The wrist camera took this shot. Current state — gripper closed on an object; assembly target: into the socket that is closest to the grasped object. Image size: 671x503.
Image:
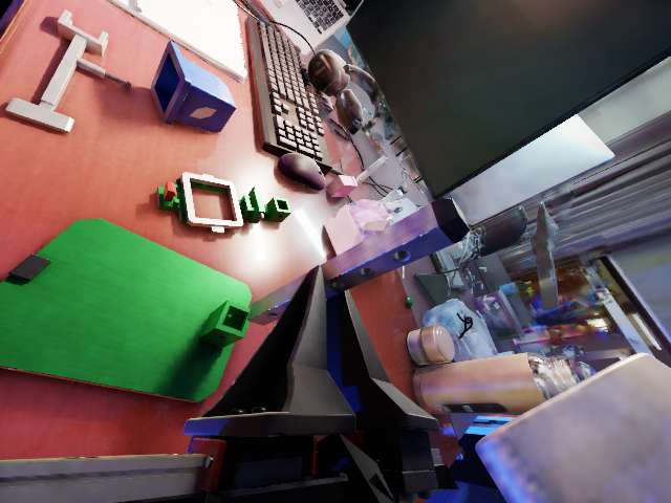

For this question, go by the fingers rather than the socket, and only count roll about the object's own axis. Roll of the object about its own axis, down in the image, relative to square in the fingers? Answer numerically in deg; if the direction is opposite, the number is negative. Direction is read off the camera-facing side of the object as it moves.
-0.9
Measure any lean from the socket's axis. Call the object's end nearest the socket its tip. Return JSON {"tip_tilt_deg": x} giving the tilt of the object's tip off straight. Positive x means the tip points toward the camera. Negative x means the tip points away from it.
{"tip_tilt_deg": 3.7}
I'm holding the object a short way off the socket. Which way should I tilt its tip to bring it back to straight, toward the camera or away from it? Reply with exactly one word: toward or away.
away
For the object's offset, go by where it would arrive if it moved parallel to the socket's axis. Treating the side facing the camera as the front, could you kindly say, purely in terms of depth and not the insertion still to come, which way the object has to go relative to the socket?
Toward the front
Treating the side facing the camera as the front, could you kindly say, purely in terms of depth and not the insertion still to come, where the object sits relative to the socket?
Behind it
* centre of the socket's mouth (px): (235, 318)
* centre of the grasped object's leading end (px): (256, 315)
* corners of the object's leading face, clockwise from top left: (250, 304), (265, 310), (261, 326), (246, 321)
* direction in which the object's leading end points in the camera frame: [-0.71, 0.41, 0.57]
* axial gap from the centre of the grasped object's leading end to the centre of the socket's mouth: 18 mm
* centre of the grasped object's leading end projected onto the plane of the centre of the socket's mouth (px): (246, 321)
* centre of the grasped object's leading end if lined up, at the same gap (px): (245, 312)
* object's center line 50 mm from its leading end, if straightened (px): (290, 295)
